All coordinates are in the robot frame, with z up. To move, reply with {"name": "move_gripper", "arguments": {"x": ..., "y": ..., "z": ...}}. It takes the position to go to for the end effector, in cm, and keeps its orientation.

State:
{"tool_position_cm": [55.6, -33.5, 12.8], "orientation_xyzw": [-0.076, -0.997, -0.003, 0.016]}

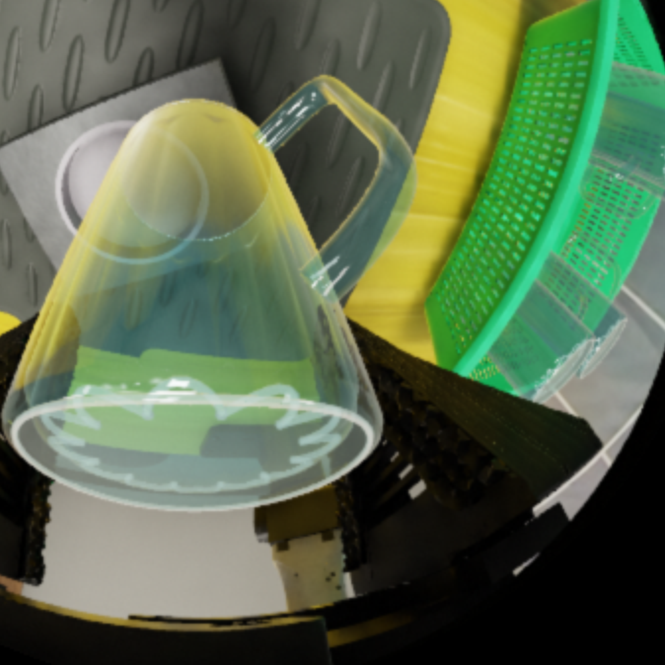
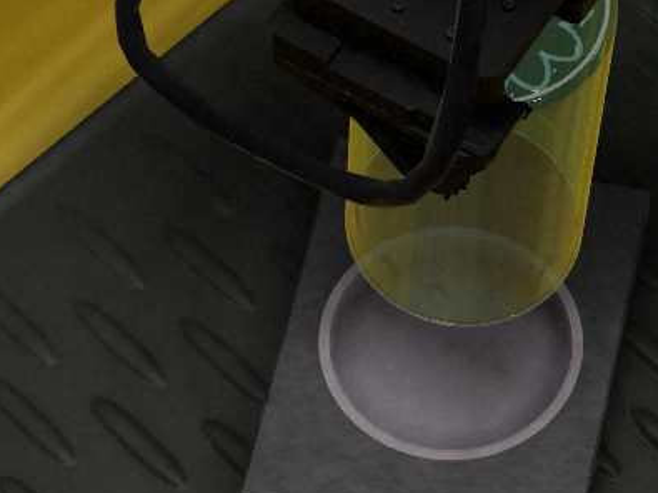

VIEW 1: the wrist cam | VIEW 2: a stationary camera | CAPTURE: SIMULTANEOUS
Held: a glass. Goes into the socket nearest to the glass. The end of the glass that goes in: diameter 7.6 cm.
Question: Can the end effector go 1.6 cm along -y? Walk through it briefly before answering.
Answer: Now at [55.6, -33.5, 12.8]
Move by [0.0, -1.6, 0.0]
x: 55.6 + 0.0 = 55.6
y: -33.5 - 1.6 = -35.1
z: 12.8 + 0.0 = 12.8
Answer: {"name": "move_gripper", "arguments": {"x": 55.6, "y": -35.1, "z": 12.8}}

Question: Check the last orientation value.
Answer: [-0.076, -0.997, -0.003, 0.016]
